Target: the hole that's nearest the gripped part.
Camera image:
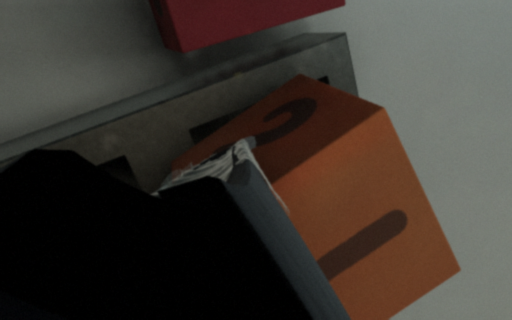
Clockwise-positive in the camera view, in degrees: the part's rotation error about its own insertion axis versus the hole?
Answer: -15.1°
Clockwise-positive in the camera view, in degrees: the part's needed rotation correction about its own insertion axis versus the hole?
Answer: 15.1°
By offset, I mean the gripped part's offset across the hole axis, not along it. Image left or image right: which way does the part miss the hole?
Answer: Image left
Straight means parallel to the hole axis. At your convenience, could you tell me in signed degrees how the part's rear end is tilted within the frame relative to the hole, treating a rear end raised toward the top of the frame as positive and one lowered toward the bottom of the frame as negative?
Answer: -2.6°
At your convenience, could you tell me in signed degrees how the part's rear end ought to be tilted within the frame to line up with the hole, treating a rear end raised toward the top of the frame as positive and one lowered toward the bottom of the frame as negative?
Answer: +2.6°
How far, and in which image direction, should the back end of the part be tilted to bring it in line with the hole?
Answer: 5.0° to the right
